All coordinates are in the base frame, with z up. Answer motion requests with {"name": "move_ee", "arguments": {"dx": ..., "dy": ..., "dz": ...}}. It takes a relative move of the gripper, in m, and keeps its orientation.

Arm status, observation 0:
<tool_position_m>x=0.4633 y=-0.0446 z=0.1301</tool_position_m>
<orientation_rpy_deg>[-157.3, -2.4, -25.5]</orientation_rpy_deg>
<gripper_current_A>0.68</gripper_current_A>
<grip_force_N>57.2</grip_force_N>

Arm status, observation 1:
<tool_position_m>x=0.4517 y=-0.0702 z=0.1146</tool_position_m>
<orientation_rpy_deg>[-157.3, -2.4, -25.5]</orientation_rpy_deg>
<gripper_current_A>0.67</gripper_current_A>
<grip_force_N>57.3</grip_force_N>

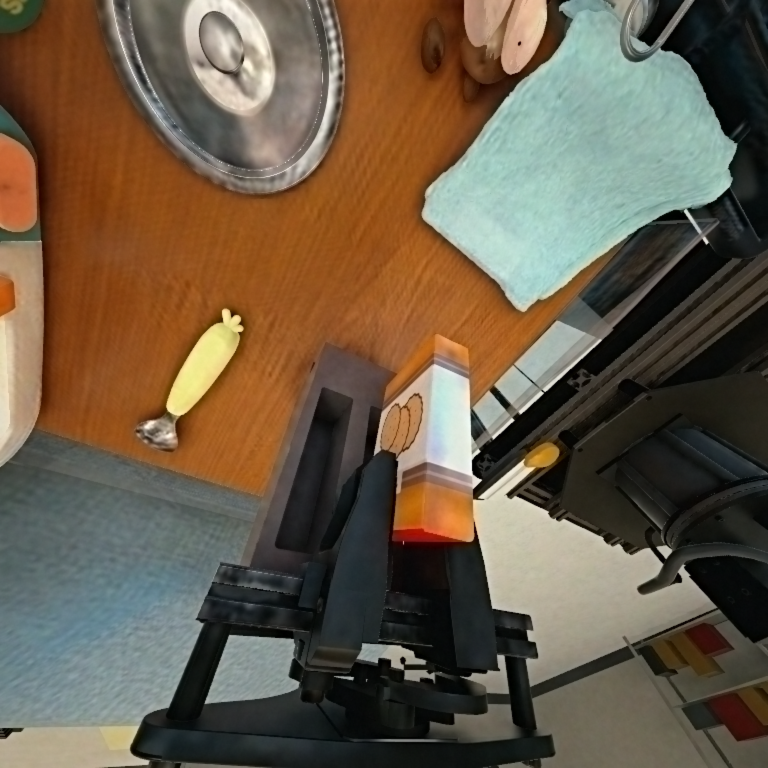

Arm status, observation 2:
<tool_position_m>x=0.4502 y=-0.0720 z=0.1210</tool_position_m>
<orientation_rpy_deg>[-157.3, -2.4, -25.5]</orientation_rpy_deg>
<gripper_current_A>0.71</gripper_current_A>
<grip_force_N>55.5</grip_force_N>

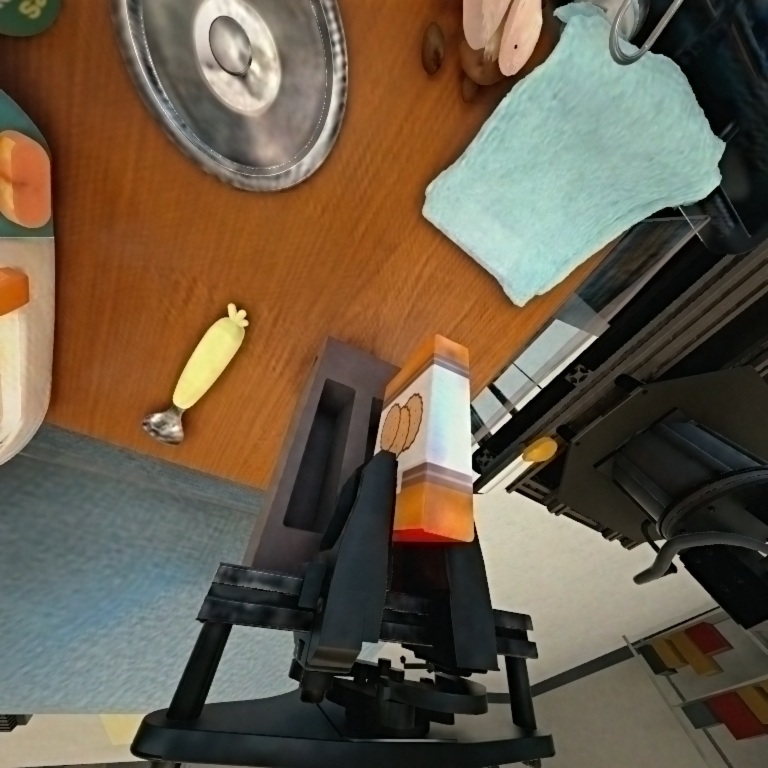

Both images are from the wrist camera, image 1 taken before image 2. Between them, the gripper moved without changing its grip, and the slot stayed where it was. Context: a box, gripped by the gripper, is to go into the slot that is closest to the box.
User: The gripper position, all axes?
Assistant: x=0.4502 y=-0.0720 z=0.1210
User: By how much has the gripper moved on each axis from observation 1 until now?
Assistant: x=-0.0015 y=-0.0018 z=0.0064
